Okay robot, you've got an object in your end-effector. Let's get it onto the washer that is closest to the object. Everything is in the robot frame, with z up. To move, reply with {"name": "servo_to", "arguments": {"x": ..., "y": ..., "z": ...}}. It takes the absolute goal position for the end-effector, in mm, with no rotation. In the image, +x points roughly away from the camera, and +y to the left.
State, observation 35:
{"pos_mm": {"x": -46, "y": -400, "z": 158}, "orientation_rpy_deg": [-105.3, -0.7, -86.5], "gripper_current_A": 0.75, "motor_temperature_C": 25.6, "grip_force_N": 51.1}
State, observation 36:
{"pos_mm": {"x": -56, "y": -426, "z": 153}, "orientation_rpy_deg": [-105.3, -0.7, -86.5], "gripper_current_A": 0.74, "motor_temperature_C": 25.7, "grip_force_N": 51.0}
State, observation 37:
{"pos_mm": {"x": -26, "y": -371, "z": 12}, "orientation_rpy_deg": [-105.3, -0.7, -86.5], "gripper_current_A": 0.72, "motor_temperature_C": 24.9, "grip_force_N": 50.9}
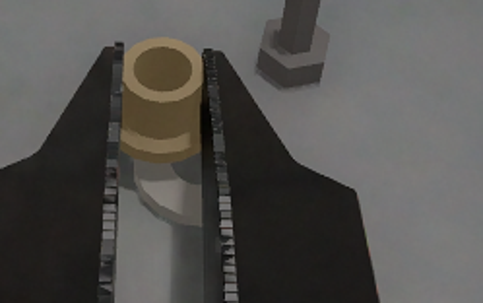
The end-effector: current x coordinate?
-26

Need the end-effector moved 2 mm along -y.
{"name": "servo_to", "arguments": {"x": -26, "y": -373, "z": 12}}

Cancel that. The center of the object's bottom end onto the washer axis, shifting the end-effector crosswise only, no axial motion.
{"name": "servo_to", "arguments": {"x": -30, "y": -376, "z": 12}}
